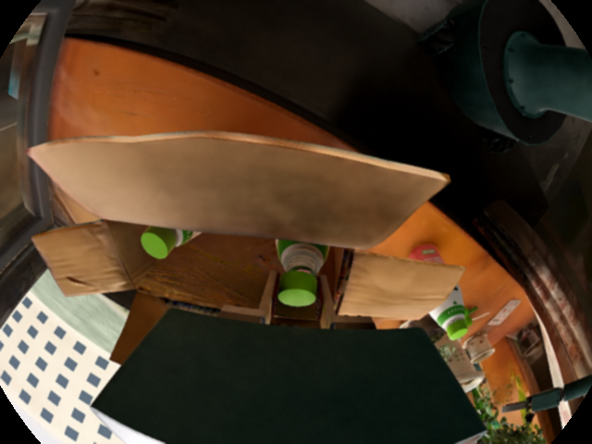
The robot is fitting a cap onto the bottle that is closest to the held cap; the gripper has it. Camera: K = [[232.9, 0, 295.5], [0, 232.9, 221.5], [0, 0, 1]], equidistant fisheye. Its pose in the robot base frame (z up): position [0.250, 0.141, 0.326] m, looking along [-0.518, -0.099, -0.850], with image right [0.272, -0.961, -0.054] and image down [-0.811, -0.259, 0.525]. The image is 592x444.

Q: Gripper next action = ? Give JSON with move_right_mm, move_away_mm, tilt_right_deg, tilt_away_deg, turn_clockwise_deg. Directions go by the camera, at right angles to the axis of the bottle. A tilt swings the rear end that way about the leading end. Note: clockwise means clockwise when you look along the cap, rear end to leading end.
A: {"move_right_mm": 2.7, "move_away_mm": -0.3, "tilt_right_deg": 0, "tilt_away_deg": -11, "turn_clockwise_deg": 0}
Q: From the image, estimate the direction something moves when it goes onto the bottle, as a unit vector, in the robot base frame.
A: [0.00, 0.00, -1.00]
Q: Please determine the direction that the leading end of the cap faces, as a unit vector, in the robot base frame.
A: [0.19, 0.05, -0.98]
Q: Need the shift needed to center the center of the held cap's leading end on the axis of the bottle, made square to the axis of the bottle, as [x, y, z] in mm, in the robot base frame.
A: [0.9, -2.6, 0.0]
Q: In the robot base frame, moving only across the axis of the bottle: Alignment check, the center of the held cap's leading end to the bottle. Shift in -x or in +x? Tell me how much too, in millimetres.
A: 0.9 mm +x
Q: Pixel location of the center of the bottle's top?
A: (301, 276)
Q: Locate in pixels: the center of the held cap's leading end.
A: (297, 281)
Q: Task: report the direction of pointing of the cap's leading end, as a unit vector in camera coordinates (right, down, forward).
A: [0.05, -0.68, 0.73]
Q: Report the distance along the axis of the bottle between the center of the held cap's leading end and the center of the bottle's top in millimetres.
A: 5.5 mm
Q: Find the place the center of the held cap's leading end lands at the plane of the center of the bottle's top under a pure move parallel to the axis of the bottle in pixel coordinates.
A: (298, 276)
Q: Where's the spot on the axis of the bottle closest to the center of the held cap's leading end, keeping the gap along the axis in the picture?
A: (301, 281)
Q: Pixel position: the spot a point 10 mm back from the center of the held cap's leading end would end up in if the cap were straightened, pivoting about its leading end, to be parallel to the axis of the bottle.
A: (297, 290)
